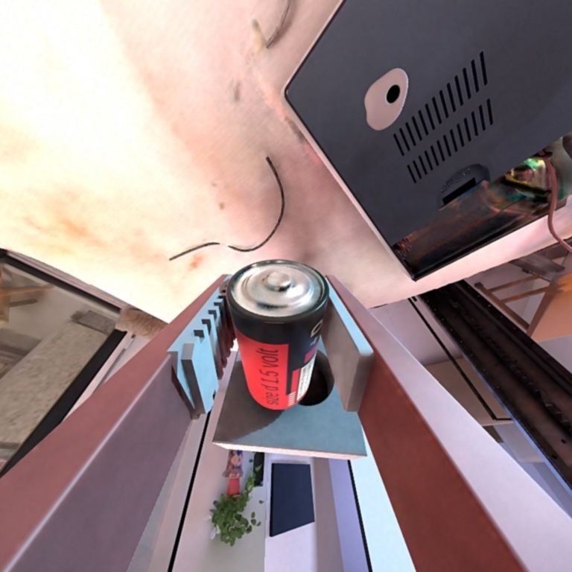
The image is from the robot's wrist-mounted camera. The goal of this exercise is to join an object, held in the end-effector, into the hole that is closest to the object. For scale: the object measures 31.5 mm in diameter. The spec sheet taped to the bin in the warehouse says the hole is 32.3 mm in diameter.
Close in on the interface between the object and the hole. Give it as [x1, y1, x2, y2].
[150, 250, 370, 470]
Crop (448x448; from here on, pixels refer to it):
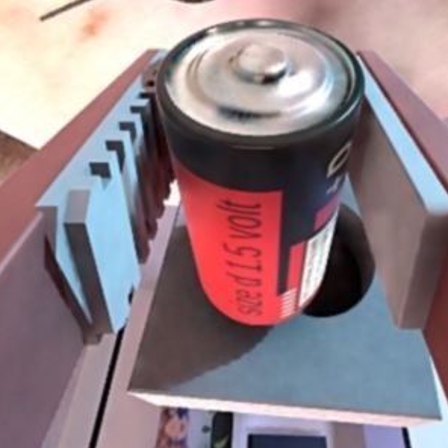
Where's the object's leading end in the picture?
(262, 252)
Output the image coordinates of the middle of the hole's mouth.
(316, 248)
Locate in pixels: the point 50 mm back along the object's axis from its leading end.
(261, 102)
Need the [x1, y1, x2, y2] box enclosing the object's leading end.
[198, 196, 325, 326]
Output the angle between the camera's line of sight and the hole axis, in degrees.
22°
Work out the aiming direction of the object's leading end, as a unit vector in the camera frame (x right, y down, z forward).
[-0.02, 0.80, 0.60]
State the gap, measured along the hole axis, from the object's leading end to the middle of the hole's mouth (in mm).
9 mm
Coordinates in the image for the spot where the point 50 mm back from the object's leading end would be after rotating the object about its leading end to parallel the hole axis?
(254, 126)
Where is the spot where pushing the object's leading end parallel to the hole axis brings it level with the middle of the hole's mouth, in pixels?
(262, 266)
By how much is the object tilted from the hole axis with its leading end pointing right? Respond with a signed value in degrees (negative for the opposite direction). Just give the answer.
0
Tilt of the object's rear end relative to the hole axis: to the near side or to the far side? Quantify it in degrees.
far side, 6°
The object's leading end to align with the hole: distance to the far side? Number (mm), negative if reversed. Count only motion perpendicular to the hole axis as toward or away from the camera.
6
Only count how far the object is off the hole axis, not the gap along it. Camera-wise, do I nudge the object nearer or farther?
farther
